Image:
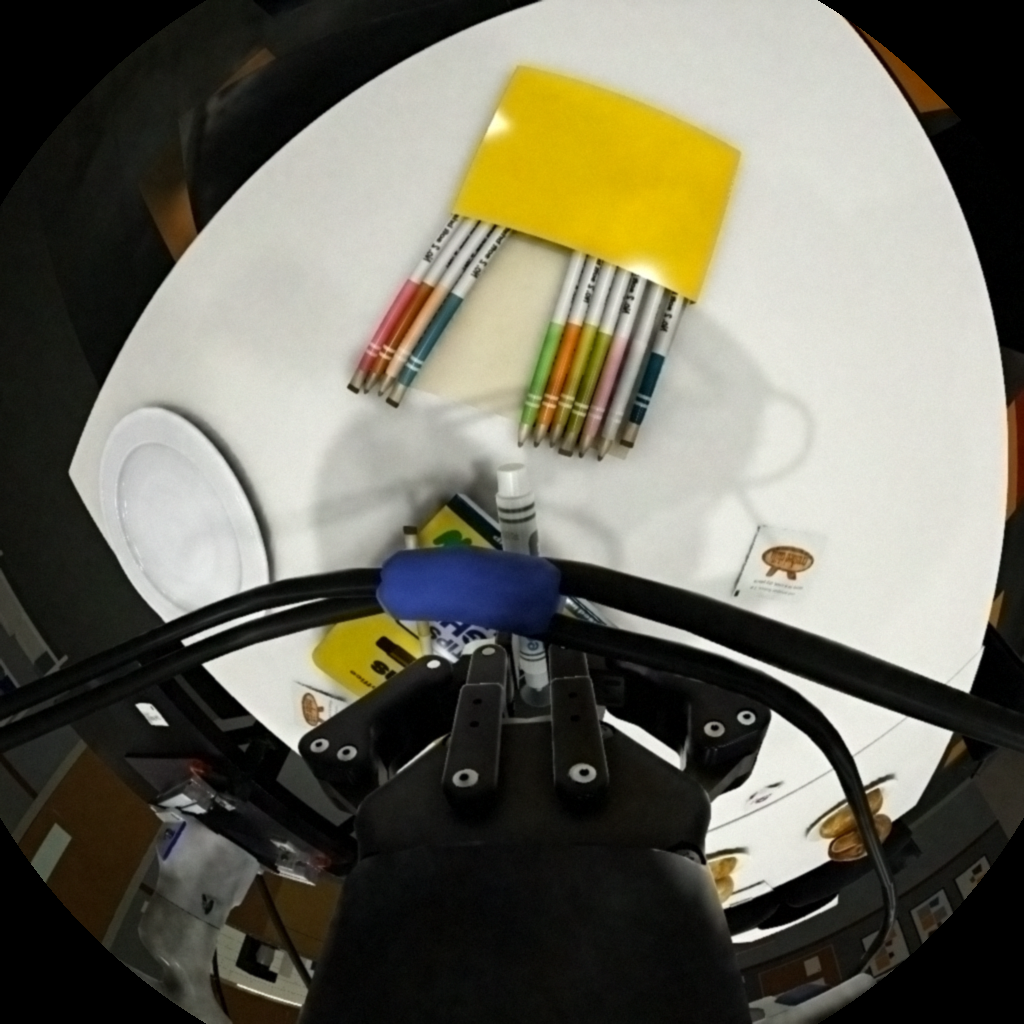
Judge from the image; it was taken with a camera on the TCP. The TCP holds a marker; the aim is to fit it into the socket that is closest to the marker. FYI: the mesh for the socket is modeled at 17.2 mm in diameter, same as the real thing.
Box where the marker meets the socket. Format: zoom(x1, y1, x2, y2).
zoom(500, 620, 610, 730)
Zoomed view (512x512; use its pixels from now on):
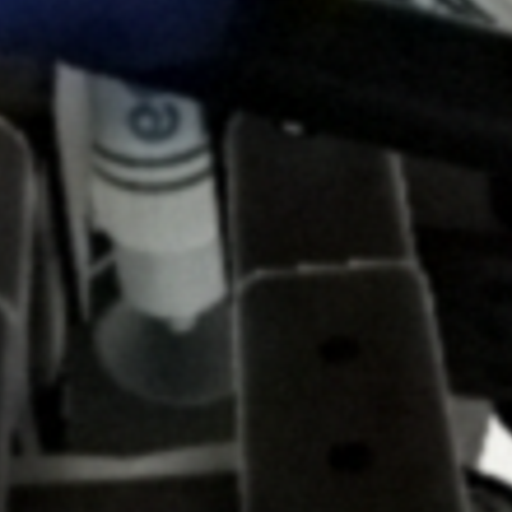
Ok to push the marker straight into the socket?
No. Swing the marker's tail end 8° to the right, pivoting on its leading end. Then guide it straight in.
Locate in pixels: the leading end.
[181, 326]
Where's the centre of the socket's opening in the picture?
[181, 339]
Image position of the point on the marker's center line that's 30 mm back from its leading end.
[155, 119]
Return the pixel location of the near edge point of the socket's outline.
[176, 399]
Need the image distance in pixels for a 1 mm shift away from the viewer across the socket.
6.8
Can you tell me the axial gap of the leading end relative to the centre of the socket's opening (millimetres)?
1.3 mm
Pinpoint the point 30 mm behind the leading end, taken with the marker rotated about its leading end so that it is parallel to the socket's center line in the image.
[199, 116]
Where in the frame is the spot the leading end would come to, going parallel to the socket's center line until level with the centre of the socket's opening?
[181, 334]
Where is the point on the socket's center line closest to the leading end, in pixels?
[182, 331]
